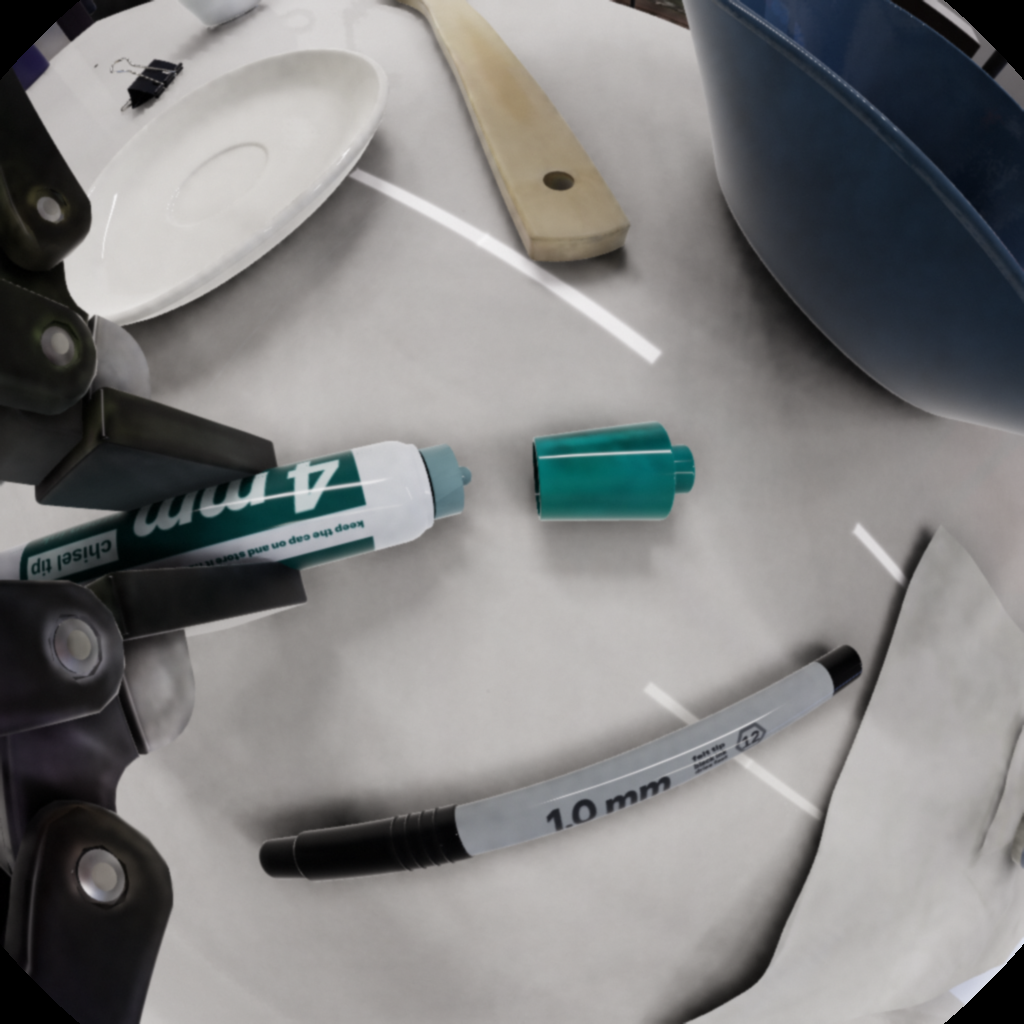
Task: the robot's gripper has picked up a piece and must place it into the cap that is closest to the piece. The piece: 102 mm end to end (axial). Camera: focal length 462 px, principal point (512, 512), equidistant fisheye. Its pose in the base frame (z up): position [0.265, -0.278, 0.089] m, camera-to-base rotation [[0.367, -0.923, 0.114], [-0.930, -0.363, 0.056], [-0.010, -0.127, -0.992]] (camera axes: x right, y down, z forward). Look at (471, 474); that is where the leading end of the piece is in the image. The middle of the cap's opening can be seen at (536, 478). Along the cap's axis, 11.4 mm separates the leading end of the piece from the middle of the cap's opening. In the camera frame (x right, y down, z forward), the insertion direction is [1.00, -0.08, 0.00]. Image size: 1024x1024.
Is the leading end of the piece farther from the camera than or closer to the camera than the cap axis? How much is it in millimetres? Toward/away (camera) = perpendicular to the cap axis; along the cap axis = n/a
Hard to tell from this view: somewhere between 10.0 mm closer and 3.0 mm farther. I'd look again from closer, or from another side.
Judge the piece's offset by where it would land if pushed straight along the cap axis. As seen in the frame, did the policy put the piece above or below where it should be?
Above
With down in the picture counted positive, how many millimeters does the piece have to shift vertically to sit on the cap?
1.7 mm
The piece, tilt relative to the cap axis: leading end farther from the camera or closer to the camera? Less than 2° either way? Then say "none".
Farther
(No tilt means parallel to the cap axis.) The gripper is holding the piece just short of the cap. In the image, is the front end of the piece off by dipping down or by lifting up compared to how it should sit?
up
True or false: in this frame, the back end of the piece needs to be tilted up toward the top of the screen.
True
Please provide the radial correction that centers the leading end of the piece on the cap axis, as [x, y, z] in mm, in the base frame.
[-1.7, -0.8, 0.4]
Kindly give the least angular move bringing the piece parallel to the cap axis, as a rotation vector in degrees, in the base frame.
[-18, -9, -13]
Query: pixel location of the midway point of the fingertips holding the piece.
(247, 536)
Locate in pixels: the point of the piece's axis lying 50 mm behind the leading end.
(194, 543)
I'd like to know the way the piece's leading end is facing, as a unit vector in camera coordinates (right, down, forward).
[0.90, -0.24, 0.37]
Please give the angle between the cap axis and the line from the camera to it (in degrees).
87°
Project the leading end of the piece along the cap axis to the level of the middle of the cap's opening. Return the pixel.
(535, 469)
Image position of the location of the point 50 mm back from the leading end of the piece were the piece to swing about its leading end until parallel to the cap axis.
(230, 497)
